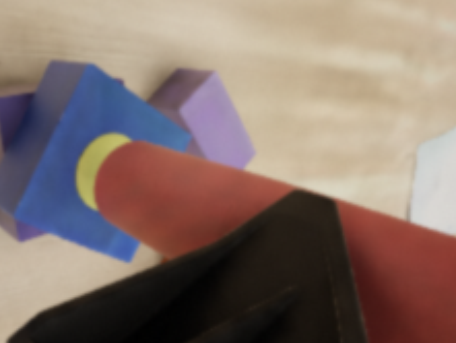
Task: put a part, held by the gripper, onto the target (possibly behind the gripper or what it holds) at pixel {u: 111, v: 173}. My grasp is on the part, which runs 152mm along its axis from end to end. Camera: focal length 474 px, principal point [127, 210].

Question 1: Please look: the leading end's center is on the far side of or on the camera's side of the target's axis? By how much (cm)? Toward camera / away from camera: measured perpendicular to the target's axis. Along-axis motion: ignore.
1.1 cm to the camera's side
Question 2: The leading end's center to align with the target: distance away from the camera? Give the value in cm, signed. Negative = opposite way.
1.1
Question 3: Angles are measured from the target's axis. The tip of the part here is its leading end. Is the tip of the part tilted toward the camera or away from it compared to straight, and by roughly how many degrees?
Away from the camera, 3°
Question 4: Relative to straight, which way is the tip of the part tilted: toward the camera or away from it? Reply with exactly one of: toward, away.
away
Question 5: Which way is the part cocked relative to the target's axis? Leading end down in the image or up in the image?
up
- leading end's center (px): [133, 184]
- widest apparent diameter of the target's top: 79 px
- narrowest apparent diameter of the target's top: 63 px
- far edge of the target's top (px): [139, 184]
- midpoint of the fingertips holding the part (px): [330, 248]
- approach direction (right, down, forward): [-0.57, -0.28, 0.77]
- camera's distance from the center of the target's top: 23.1 cm
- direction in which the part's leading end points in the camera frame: [-0.52, -0.29, 0.80]
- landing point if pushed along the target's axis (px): [93, 167]
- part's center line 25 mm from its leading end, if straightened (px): [172, 200]
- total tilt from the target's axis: 3°
